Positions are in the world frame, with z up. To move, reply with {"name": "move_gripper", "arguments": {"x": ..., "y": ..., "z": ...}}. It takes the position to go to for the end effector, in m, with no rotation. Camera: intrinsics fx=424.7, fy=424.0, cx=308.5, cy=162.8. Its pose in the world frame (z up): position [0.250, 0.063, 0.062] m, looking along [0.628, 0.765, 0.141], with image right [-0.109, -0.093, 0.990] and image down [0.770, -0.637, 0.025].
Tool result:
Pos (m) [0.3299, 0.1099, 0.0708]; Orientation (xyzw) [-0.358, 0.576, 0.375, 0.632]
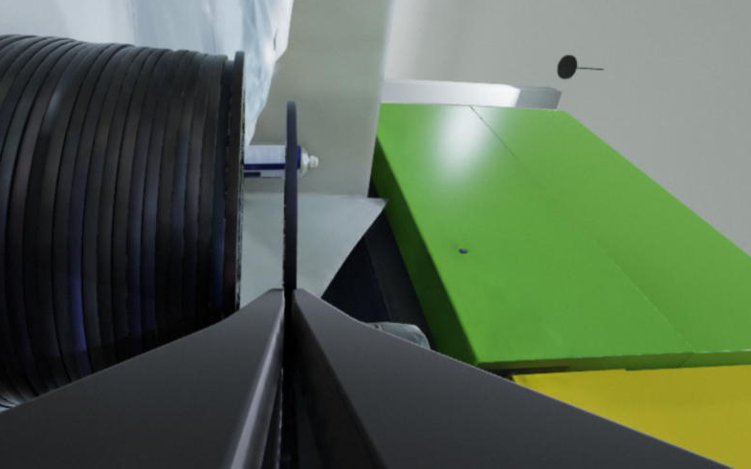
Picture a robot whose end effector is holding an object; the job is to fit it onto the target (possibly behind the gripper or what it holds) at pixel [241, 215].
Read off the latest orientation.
[-0.358, 0.576, 0.375, 0.632]
